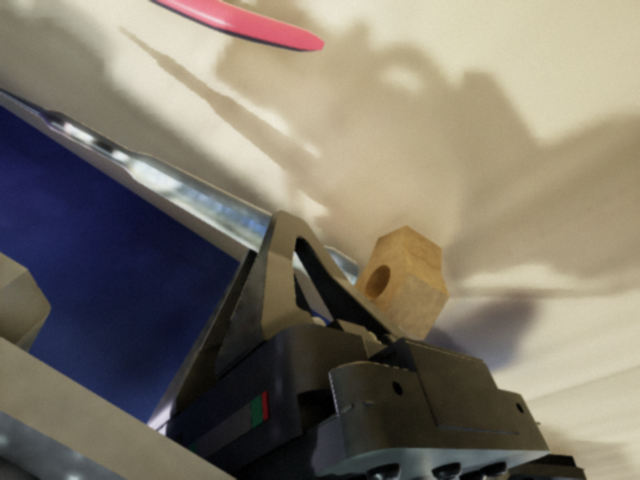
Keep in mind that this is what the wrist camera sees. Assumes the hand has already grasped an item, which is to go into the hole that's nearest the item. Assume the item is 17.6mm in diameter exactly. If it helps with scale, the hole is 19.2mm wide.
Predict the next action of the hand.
Swing the item's back end 6° further from the camera, pivoting on its leading end. Shift the item 6 mm toward the top of the picture and 9 mm further from the camera. Then push it straight in.

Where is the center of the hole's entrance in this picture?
[377, 282]

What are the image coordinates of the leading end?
[346, 278]

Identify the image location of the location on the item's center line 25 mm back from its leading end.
[302, 254]

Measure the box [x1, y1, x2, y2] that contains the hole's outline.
[365, 264, 390, 300]

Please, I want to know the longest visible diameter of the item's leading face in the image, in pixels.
37

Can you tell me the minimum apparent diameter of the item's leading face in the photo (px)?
19

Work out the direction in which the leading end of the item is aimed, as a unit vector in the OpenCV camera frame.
[0.79, 0.46, 0.41]

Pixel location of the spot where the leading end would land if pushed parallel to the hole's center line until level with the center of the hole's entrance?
[379, 296]
